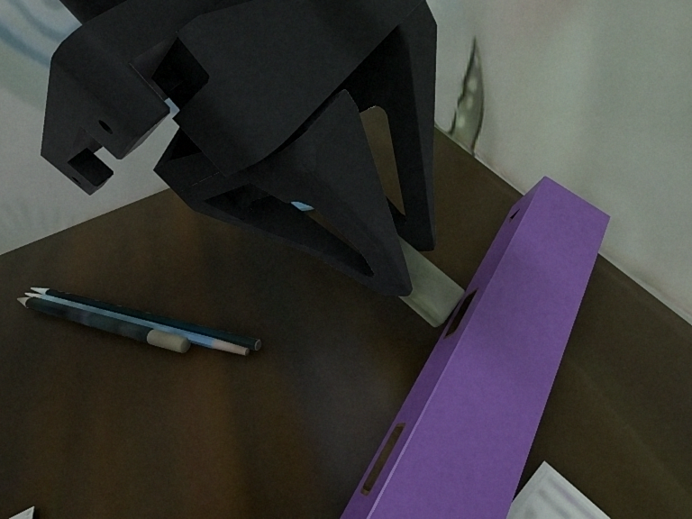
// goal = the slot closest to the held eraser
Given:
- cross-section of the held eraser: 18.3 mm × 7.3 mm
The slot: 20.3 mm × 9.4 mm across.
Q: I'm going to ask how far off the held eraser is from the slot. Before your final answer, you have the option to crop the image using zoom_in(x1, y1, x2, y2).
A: zoom_in(370, 250, 500, 380)
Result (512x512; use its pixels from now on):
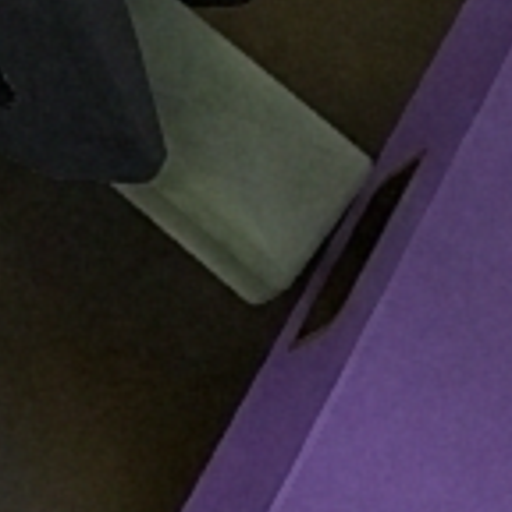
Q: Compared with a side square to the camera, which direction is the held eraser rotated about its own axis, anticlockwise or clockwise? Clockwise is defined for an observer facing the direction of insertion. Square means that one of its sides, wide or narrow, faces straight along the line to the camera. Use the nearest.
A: Anticlockwise
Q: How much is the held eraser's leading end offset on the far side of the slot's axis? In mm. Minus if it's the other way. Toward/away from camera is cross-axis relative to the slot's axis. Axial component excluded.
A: 2
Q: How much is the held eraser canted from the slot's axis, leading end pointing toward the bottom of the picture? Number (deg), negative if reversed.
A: 5.5
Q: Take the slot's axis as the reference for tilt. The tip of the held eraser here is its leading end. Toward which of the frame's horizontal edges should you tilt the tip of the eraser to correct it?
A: Toward the top edge
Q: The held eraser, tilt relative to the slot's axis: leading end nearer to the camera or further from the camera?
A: Nearer
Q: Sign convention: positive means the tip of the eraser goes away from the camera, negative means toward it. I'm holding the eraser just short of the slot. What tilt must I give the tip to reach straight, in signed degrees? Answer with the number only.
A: 2.2
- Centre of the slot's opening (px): (357, 249)
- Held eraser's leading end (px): (319, 237)
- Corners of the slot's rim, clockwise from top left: (377, 187), (424, 154), (335, 320), (290, 344)
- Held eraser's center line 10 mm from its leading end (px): (239, 169)
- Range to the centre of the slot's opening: 14.3 cm
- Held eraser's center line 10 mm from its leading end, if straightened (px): (233, 177)
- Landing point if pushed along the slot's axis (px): (346, 256)
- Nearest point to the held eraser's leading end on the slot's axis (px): (330, 230)
